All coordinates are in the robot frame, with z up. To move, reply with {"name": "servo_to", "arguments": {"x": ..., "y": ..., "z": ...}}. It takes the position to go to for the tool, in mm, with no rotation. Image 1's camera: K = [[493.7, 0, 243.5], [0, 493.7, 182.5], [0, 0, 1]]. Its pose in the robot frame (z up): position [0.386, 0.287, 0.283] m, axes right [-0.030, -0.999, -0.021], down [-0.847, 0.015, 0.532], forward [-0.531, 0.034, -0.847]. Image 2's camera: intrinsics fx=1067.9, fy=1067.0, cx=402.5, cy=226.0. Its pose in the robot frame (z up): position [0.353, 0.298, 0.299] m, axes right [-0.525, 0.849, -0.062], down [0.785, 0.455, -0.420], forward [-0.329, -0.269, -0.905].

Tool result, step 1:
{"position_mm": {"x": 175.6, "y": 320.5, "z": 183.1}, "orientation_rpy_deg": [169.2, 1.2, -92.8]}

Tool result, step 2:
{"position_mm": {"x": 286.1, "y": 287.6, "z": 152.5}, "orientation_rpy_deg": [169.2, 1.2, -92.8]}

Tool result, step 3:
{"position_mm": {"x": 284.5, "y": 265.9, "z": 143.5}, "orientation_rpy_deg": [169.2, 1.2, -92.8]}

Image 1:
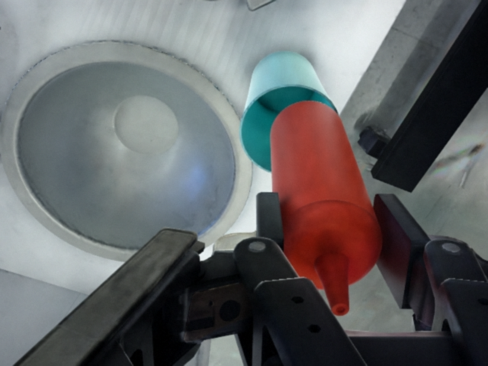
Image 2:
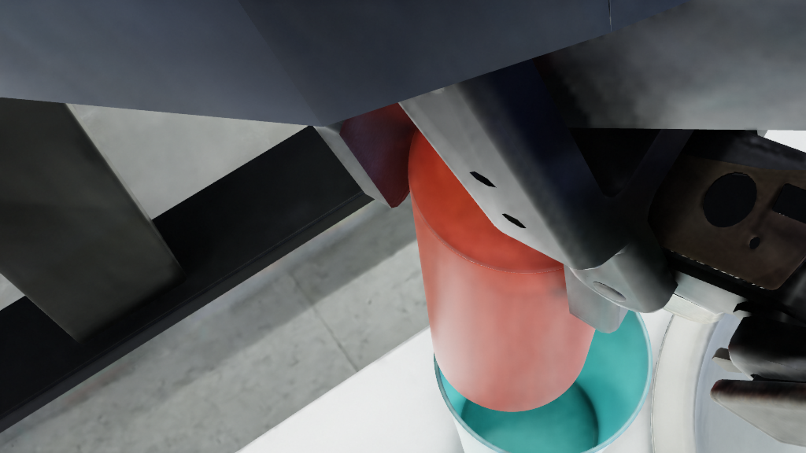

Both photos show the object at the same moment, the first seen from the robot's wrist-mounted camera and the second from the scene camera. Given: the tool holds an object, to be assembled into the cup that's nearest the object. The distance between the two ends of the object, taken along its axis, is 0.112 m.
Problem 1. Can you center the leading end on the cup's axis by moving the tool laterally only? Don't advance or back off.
{"name": "servo_to", "arguments": {"x": 282.5, "y": 273.3, "z": 143.5}}
